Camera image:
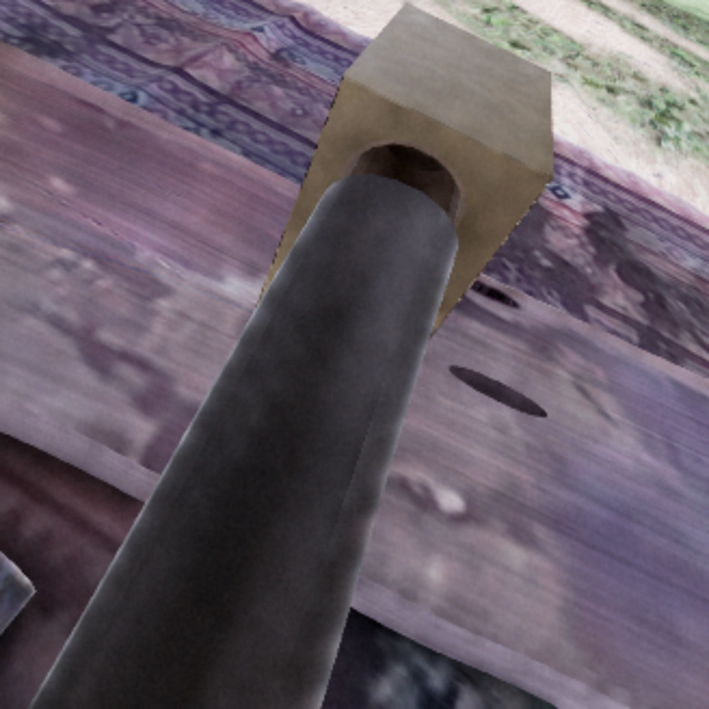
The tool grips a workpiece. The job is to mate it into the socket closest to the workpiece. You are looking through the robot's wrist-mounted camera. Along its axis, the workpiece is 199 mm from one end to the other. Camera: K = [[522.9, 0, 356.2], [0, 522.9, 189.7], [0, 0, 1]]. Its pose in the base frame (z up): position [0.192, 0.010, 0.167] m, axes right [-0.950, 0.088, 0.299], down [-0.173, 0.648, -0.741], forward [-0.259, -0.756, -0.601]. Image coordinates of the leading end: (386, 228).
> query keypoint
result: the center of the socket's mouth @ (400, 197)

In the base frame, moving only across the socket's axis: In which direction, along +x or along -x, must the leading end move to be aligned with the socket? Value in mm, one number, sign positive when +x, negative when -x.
-0.6
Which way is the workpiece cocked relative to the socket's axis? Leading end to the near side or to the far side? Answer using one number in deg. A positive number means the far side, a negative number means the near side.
-12
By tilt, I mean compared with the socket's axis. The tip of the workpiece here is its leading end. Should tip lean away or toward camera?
away
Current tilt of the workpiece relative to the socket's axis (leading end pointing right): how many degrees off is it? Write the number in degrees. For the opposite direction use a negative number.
1
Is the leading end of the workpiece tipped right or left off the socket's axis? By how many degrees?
1° right
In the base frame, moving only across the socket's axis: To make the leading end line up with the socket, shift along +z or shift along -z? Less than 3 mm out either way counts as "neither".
-z
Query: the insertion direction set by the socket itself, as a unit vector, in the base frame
[-0.39, -0.92, 0.00]
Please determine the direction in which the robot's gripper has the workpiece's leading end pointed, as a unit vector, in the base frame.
[-0.38, -0.90, 0.20]
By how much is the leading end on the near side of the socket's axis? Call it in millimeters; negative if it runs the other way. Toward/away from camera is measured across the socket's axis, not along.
10.6
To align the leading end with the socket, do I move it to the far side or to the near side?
Far side
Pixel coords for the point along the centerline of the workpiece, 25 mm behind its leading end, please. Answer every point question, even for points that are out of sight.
(326, 368)
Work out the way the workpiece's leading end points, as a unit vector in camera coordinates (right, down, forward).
[0.34, -0.67, 0.66]
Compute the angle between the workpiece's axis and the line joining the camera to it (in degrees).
51
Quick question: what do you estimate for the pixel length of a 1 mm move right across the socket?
4.8
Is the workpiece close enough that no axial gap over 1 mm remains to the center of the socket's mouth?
No
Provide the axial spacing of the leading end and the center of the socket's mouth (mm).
24.2
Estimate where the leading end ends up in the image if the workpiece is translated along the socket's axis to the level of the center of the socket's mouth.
(415, 156)
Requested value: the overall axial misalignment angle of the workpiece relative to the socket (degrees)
12
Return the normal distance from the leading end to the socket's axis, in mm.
10.6
